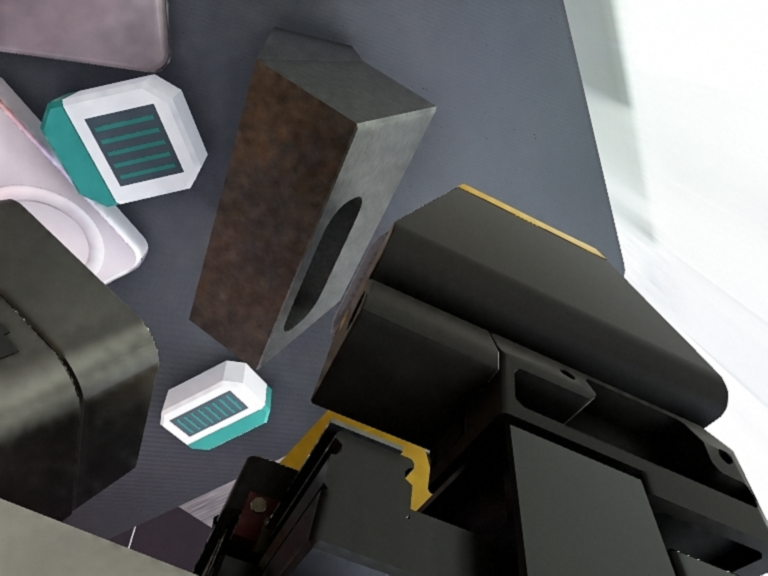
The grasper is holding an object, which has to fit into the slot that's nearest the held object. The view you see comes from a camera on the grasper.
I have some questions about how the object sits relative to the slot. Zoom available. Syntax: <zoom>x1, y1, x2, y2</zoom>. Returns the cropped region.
<zoom>180, 130, 440, 390</zoom>
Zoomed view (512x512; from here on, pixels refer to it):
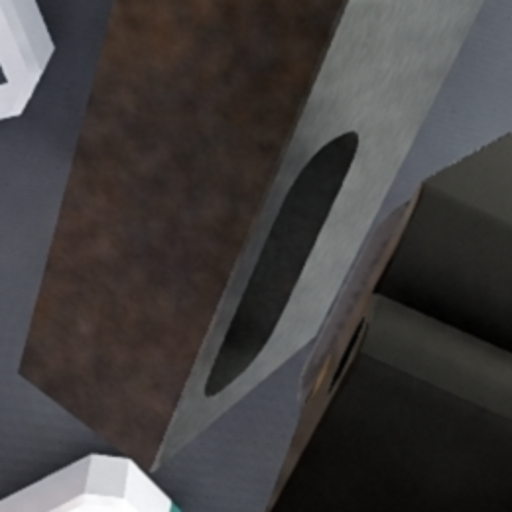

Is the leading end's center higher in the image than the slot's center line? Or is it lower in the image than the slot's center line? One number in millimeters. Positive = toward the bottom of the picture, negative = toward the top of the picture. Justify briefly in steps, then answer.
Leading end at (345, 294), slot at (278, 272)
Gap along the axis ≈ 11.9 mm
Pushed straight in, it lands at (288, 254)
Its miss has a component of 20.4 px toward the top of the picture
Scale that way ≈ 5.99 px/mm
Offset = 20.4 / 5.99 = 3.4 mm
Answer: -3.4

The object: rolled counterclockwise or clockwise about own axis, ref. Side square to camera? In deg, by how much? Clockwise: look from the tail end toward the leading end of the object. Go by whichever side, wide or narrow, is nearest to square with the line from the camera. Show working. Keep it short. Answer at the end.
Across its leading end, its midline runs from (303, 377) to (394, 198)
Square to the camera, that would run from (273, 392) to (417, 197)
So it's rolled about 36° counterclockwise
Answer: 36° counterclockwise

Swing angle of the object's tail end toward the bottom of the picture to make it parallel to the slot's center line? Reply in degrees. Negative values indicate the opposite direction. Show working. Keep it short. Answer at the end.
Leading end at (345, 294)
10 mm back along its center line: (394, 330)
If it were straight, that would be at (395, 329)
The difference has a component of 1.5 px toward the bottom of the picture
At about 6.15 px/mm, that's 1.5 / 6.15 = 0.2 mm
Its tail end leans asin(0.2 / 10) = 1° that way, so its leading end points toward the top of the picture
Answer: -1

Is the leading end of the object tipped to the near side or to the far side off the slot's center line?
Far side

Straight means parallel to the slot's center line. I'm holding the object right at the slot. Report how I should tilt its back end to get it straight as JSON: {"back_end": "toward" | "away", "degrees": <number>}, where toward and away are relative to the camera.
{"back_end": "away", "degrees": 2}

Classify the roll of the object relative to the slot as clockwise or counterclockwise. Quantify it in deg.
1° counterclockwise

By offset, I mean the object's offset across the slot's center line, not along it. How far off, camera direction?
1.9 mm too close to the camera.

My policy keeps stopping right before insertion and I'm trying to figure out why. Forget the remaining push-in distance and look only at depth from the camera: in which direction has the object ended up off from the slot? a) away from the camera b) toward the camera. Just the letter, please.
b

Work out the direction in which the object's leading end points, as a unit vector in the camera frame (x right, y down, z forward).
[-0.80, -0.58, 0.17]

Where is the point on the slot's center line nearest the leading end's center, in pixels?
(335, 312)
